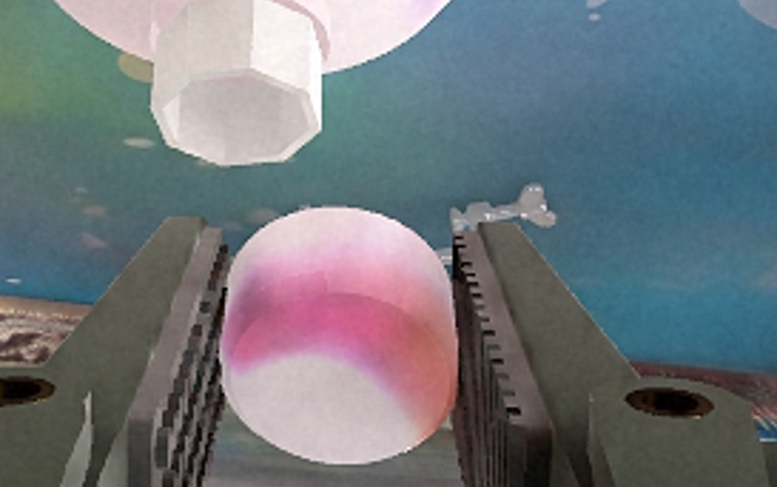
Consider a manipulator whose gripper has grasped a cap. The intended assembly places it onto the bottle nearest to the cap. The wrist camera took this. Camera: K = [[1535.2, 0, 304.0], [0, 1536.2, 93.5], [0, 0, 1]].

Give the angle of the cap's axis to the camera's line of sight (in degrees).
34°
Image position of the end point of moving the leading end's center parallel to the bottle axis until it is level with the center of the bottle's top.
(340,122)
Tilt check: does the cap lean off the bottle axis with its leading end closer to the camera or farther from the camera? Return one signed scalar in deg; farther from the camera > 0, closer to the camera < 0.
27
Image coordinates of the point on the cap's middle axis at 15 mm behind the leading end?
(338,377)
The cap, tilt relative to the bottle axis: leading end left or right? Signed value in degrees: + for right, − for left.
1
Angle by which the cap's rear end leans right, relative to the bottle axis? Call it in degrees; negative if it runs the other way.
-1
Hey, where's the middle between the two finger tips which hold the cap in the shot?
(339,321)
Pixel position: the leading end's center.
(339,301)
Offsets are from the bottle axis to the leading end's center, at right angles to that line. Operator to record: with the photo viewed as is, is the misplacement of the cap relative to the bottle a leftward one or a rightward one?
Rightward
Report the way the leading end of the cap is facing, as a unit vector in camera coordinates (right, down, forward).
[0.03, -0.44, 0.90]
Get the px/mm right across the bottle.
7.6
